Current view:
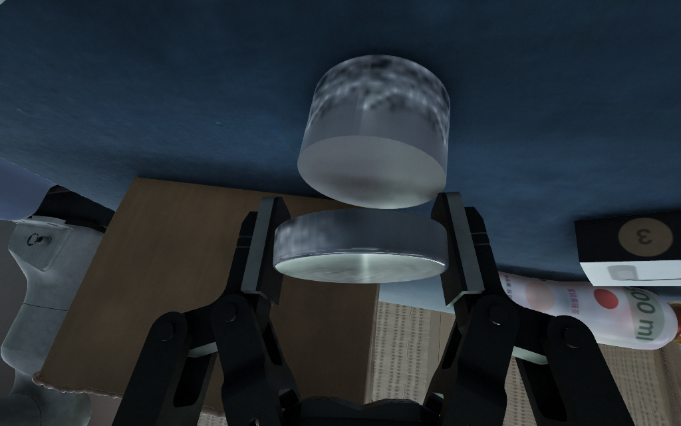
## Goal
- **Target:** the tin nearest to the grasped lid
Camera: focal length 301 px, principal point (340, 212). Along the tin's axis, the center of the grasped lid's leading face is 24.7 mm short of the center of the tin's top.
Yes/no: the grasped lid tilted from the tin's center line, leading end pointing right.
No
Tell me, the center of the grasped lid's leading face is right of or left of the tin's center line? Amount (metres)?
Left, 0.0004 m
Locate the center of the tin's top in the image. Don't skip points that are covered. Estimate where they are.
(369, 179)
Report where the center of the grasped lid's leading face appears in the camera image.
(359, 238)
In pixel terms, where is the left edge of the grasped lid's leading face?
(276, 237)
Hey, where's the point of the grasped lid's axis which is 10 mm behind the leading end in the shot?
(359, 265)
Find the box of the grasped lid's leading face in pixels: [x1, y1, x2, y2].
[274, 208, 446, 256]
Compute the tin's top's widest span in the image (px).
150 px
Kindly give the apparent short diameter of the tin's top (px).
70 px
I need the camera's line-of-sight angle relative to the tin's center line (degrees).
63 deg
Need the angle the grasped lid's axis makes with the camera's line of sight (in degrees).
74 deg
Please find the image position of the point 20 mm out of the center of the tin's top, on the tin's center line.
(362, 227)
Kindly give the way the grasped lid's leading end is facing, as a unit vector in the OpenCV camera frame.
[0.01, -0.94, 0.35]
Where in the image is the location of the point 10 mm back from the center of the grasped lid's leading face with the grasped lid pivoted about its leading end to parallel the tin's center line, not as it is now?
(355, 265)
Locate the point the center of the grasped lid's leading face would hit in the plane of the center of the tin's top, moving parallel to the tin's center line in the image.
(368, 179)
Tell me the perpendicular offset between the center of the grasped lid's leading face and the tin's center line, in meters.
0.0004 m
